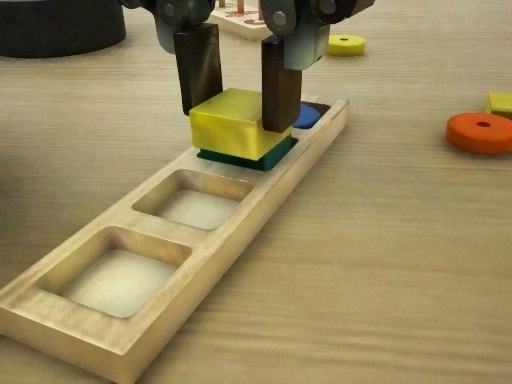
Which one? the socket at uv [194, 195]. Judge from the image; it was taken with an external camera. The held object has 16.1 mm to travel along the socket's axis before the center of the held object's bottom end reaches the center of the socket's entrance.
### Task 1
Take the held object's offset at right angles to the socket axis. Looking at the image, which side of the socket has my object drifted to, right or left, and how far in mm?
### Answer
Right, 22.0 mm

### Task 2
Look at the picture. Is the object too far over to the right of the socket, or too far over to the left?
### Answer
right

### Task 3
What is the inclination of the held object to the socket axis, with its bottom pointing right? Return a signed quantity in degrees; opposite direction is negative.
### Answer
+1

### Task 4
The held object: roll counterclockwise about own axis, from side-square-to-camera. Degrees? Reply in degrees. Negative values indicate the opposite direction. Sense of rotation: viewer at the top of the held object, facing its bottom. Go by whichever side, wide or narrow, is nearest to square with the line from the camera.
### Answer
-32

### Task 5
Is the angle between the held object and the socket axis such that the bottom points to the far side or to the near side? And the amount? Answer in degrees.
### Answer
1° to the near side

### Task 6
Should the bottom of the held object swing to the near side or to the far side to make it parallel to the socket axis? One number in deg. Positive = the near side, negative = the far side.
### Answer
-1

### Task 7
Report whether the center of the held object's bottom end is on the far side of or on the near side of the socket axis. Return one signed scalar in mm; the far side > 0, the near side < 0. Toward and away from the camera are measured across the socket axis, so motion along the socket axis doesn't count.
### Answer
+17.3
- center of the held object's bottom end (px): [243, 140]
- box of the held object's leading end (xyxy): [191, 121, 293, 162]
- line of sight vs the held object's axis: 66°
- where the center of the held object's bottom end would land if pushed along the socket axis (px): [244, 172]
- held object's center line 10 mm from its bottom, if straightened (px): [242, 118]
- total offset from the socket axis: 28.0 mm
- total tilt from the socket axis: 1°
